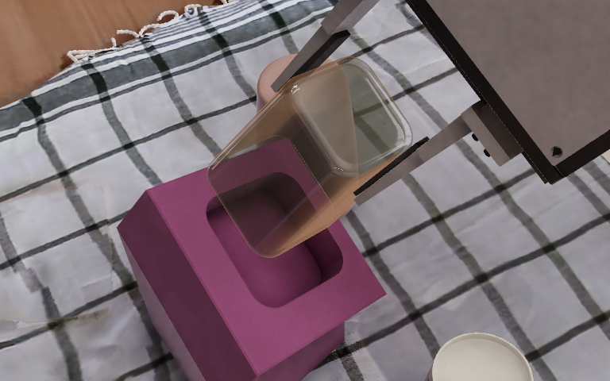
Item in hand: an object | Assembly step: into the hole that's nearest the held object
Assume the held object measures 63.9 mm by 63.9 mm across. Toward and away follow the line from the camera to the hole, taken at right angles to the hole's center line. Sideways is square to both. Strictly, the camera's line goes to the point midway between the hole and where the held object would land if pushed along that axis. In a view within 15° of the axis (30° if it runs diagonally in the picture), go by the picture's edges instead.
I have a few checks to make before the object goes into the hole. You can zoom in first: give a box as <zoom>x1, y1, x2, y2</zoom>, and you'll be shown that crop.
<zoom>90, 0, 450, 360</zoom>
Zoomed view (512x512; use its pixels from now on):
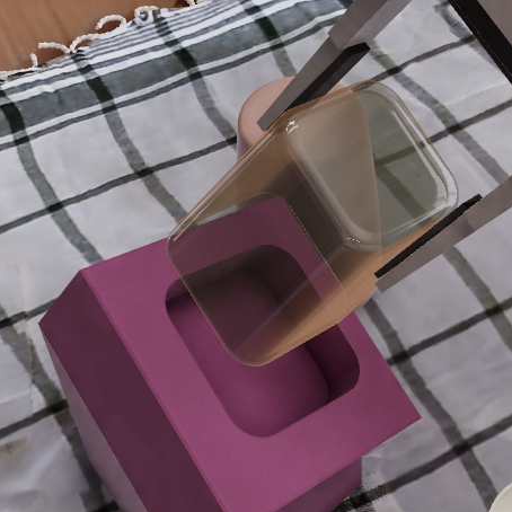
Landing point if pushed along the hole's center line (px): (255, 279)
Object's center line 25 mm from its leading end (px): (287, 247)
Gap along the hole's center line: 3.8 mm
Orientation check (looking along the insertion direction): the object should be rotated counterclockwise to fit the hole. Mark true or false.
False
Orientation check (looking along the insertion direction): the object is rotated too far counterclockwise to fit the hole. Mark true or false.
True
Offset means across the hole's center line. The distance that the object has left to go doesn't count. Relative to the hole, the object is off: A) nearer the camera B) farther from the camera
B
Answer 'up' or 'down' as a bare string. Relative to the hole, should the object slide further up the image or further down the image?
down
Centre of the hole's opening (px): (266, 335)
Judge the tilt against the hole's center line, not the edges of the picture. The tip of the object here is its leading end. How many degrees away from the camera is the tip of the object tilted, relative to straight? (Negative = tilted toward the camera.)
6.0°
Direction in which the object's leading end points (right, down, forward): [-0.44, 0.41, 0.80]
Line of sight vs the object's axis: 35.3°
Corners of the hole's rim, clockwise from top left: (151, 289), (281, 236), (371, 378), (248, 449)
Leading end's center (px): (260, 274)
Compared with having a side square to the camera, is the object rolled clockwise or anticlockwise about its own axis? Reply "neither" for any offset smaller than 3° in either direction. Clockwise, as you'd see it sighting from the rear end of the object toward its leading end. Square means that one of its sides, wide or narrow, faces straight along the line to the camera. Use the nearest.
Clockwise
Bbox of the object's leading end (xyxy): [153, 181, 360, 378]
